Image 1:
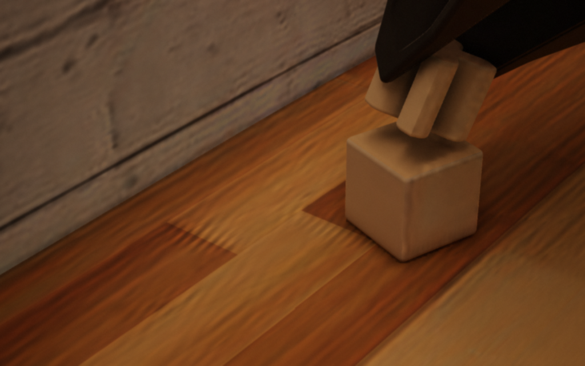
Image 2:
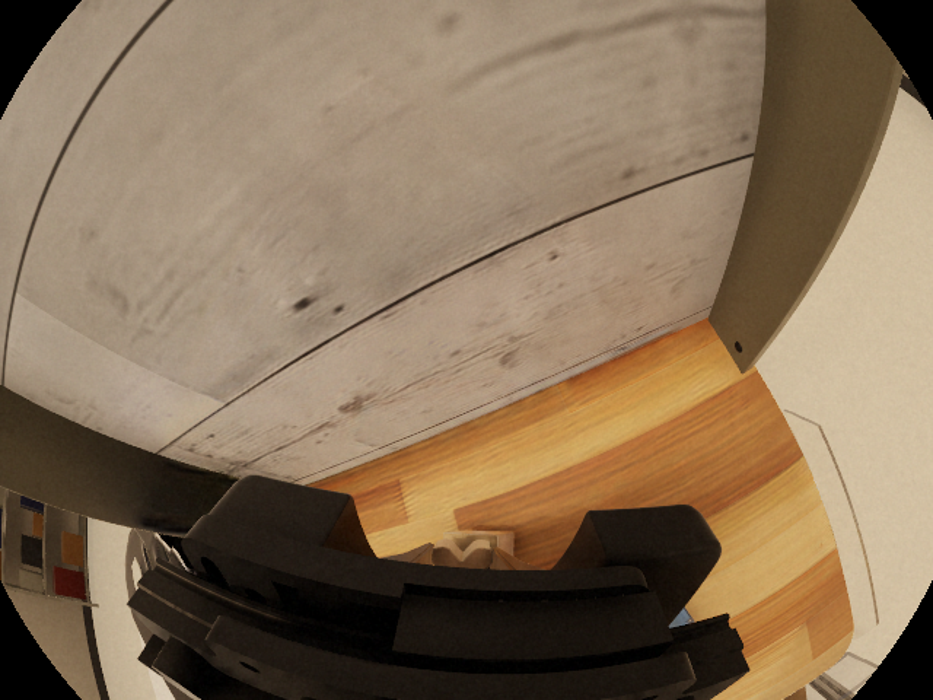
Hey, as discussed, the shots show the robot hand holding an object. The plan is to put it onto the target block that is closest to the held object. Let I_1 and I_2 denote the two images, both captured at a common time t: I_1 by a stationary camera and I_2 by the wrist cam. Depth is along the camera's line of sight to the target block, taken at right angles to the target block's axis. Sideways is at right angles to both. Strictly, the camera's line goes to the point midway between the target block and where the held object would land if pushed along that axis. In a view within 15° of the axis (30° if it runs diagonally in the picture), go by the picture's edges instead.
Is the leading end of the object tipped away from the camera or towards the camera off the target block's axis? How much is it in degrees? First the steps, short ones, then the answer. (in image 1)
If it were straight, the object would be seen about 62° from end-on
It's seen about 74° from end-on
Its tail end leans 74 - 62 = 12° away from the camera, so its leading end points towards the camera
So: towards, 12 degrees

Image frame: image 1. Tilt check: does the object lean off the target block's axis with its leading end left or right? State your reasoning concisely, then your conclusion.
Leading end at (414, 121)
20 mm back along its center line: (440, 61)
If it were straight, that would be at (417, 60)
The difference has a component of 22.6 px right
At about 3.44 px/mm, that's 22.6 / 3.44 = 6.6 mm
Its tail end leans asin(6.6 / 20) = 19° that way, so its leading end points left
So: left

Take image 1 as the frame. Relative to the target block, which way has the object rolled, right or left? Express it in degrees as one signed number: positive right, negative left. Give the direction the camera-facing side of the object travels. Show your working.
Across its leading end, its midline runs from (389, 102) to (440, 141)
Matched to the target block, that would run from (389, 102) to (440, 141)
So it's rolled about 0°
So: 0

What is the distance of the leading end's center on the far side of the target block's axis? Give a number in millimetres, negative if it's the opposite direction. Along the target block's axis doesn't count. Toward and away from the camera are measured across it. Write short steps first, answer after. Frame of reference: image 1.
Image 1: leading end at (414, 121), target block at (414, 143)
Image 2: leading end at (462, 564), target block at (468, 562)
Let g be the gap along the axis, d the offset away from image 1's camera, and s the offset to the right in image 1
s ≈ -0.3 mm
In image 1 it looks 6.5 mm out along the axis: 0.87 g + 0.49 d = 6.5
In image 2 it looks 2.9 mm out along the axis: 0.39 g - 0.8 d - 0.45 s = 2.9
Solving: g = 7.4 mm, d = 0.1 mm
So: 0.1
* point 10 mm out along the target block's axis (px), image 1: (415, 113)
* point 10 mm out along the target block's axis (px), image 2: (460, 565)
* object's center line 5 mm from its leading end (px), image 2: (462, 566)
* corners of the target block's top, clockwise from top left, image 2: (442, 531), (498, 534), (496, 594), (440, 588)
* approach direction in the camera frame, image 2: [0.38, 0.41, 0.83]
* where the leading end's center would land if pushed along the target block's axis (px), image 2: (468, 562)
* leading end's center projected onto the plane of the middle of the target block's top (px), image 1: (413, 142)
